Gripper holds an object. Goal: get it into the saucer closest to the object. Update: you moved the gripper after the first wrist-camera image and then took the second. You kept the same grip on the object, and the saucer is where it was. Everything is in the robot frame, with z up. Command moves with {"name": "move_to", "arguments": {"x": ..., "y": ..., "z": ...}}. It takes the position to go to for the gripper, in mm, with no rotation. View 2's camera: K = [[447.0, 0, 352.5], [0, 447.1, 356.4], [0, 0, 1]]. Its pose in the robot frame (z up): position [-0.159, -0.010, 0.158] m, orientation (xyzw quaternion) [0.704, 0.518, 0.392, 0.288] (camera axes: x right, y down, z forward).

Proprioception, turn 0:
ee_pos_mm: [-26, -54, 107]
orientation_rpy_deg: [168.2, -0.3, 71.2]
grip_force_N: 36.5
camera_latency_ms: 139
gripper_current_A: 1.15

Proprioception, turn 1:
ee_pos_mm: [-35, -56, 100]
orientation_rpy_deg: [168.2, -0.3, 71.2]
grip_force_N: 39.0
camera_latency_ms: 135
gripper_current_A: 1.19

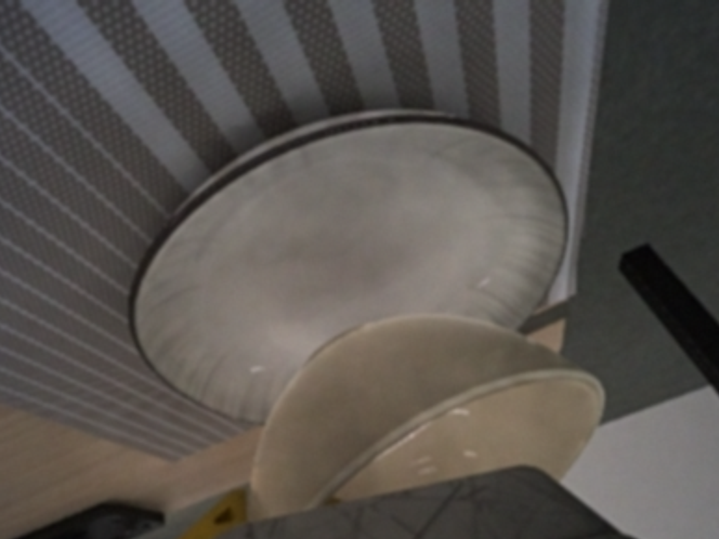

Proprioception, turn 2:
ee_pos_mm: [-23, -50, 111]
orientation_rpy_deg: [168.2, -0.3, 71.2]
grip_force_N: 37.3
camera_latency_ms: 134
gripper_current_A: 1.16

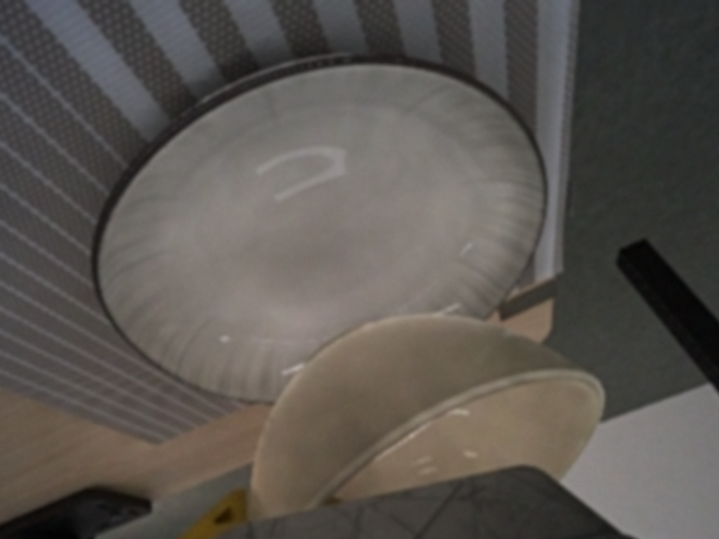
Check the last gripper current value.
1.16 A
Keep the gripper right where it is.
{"name": "move_to", "arguments": {"x": -23, "y": -50, "z": 111}}
